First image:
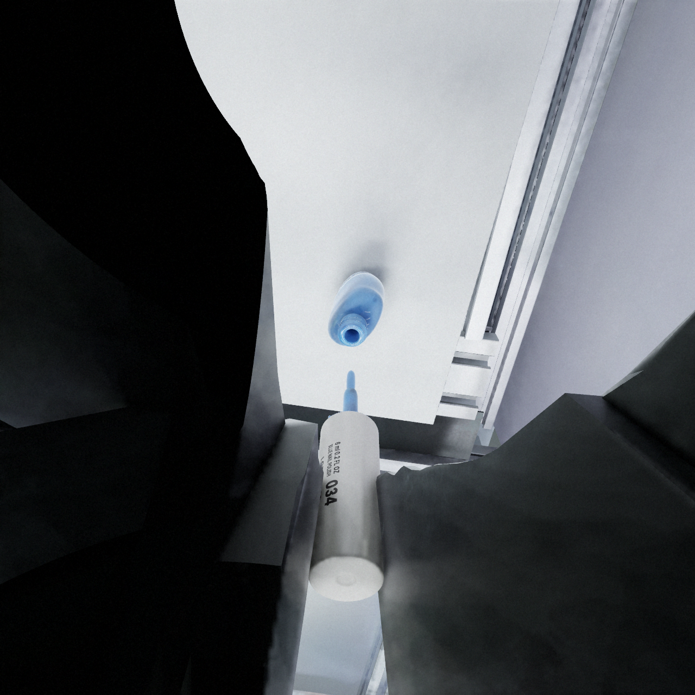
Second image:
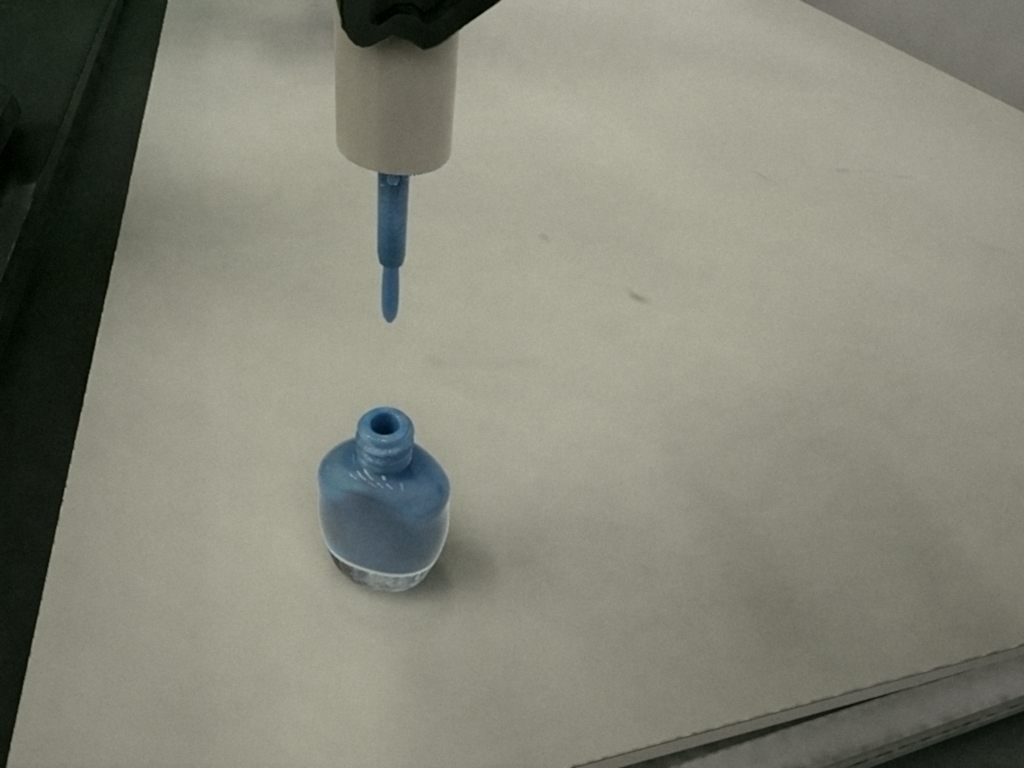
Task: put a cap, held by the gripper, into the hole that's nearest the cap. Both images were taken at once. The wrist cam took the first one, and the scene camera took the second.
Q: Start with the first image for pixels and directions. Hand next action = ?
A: Tilt the cap's back end 4 degrees left, pivoting on its leading end. Shift the cap 1.9 mm left. Then push it straight in.
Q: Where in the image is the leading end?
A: (351, 371)
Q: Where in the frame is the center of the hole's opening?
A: (351, 336)
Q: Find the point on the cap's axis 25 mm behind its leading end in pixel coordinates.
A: (350, 414)
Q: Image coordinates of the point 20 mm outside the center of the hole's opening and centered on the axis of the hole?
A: (348, 358)
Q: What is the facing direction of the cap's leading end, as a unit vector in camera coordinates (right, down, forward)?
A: [0.02, -0.47, 0.88]
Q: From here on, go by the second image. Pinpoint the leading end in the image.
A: (389, 320)
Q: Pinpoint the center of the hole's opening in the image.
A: (385, 423)
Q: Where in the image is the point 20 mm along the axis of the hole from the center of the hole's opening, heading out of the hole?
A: (386, 353)
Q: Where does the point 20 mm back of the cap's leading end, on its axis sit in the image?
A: (392, 228)
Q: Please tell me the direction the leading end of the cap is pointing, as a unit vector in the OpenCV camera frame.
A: [-0.15, 0.68, 0.72]
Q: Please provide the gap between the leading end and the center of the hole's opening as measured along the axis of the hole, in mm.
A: 29.7 mm
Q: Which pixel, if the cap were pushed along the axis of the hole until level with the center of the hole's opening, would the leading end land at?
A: (387, 429)
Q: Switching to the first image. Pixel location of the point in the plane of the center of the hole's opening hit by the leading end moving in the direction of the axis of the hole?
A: (356, 336)
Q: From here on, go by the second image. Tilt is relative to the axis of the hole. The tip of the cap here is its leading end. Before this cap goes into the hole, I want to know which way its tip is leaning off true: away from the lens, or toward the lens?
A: Away from the lens
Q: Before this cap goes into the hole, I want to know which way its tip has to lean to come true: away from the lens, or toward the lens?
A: Toward the lens
